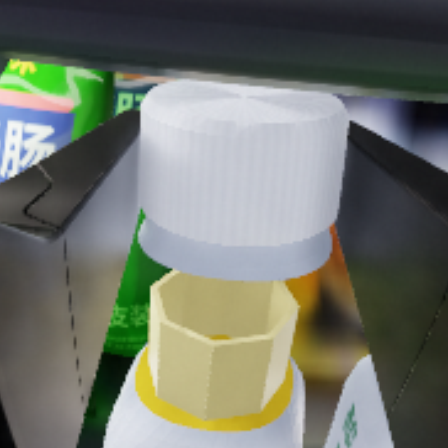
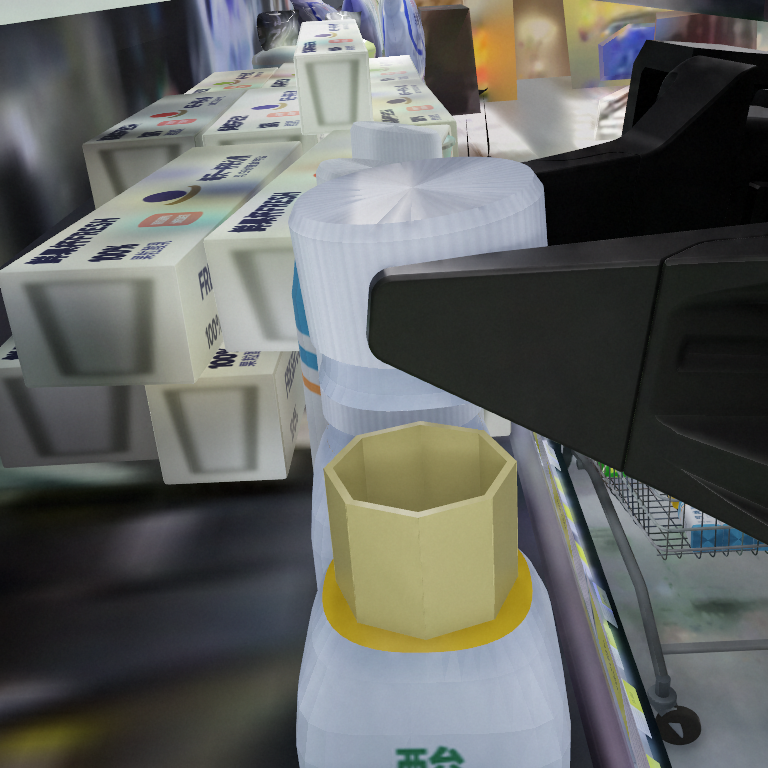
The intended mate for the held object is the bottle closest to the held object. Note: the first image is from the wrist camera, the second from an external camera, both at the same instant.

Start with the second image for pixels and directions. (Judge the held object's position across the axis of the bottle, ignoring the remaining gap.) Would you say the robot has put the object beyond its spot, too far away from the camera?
Yes

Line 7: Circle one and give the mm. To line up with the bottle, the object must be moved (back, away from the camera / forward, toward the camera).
Forward, toward the camera, 1.2 mm

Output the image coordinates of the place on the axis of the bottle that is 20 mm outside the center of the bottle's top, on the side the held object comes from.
[412, 351]

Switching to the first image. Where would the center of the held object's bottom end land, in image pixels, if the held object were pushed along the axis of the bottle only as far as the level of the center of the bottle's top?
[228, 307]

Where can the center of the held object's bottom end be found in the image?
[236, 231]

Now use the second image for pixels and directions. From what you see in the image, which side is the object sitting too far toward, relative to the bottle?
The right

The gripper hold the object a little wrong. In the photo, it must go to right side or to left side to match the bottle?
Left side

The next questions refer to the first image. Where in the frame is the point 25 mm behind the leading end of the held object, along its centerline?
[245, 104]

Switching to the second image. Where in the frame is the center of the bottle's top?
[419, 464]

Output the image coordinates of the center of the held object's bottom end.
[433, 354]

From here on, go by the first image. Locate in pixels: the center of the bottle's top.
[223, 297]

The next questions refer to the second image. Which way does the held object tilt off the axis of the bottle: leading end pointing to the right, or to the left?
Right

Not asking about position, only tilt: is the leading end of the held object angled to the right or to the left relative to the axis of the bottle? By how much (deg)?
Right, 4.0°

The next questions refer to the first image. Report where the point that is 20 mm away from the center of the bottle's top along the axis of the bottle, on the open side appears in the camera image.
[232, 217]

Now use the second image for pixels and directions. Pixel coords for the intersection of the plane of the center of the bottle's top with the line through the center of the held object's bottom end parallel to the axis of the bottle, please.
[439, 460]

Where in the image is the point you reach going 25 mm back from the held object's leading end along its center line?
[413, 196]

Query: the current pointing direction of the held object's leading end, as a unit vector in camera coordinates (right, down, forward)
[0.14, 0.89, 0.43]

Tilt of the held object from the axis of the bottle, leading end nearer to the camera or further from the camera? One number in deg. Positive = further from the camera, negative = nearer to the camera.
1.5
